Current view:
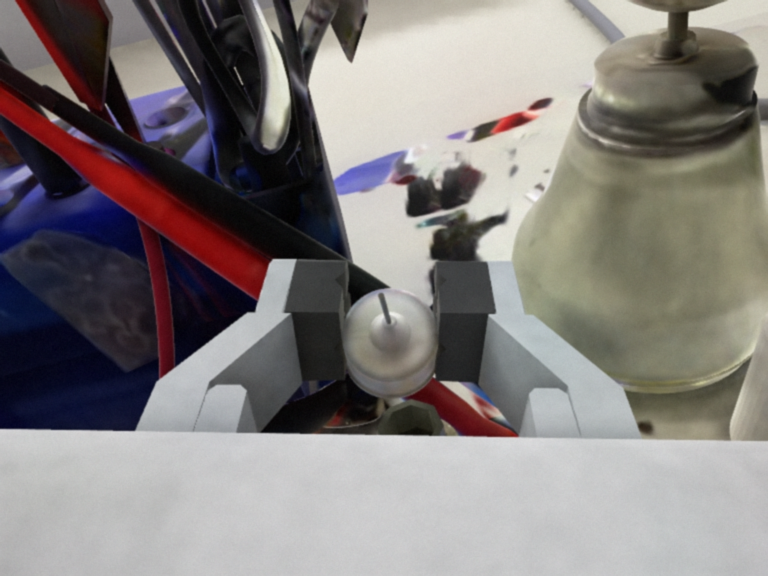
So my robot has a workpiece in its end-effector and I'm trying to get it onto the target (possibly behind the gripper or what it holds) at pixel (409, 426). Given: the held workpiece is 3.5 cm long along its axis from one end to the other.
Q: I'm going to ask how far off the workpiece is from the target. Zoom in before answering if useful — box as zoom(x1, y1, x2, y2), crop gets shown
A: zoom(250, 136, 690, 576)
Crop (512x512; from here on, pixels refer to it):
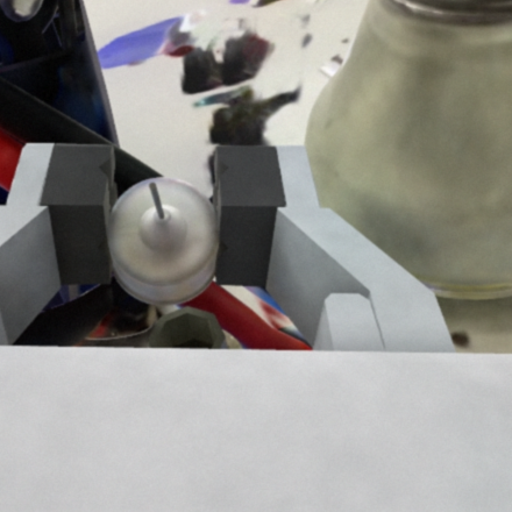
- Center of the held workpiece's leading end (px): (164, 248)
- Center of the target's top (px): (186, 338)
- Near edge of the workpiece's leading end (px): (178, 304)
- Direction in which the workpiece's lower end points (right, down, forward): [0.03, 0.35, 0.94]
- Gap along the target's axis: 14.0 mm
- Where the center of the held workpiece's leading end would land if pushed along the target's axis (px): (177, 298)
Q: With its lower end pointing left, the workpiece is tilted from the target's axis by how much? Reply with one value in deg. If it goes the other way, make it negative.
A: 2
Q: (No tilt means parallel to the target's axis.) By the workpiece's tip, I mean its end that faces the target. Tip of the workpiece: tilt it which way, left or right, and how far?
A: 2° to the right
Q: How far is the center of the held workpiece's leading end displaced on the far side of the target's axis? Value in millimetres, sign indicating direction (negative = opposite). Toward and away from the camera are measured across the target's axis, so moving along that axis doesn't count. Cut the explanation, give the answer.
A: 9.0
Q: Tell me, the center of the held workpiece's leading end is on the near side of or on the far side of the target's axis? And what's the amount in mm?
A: Far side, 9.0 mm
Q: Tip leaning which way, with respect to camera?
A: Away from the camera.
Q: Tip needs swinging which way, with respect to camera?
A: Toward the camera.
